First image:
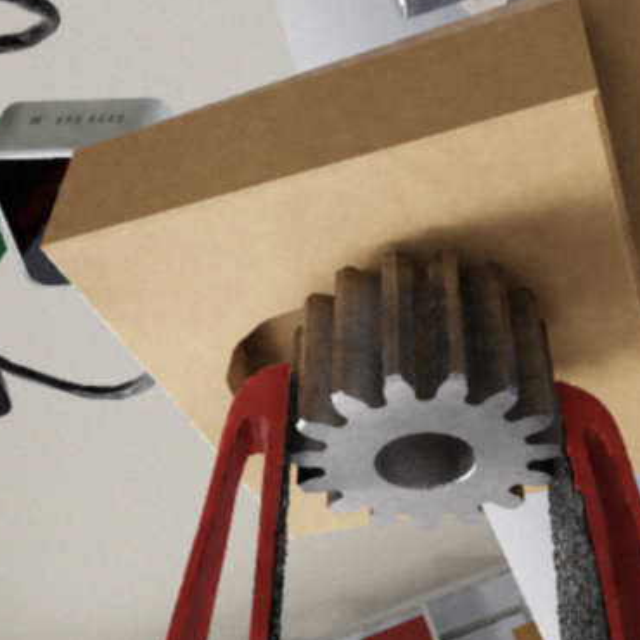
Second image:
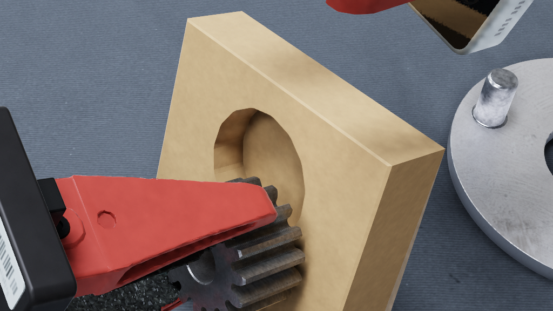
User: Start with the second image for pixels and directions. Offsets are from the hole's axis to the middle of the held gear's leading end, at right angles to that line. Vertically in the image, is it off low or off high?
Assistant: Low
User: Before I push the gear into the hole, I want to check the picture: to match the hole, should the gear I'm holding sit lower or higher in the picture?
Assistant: higher
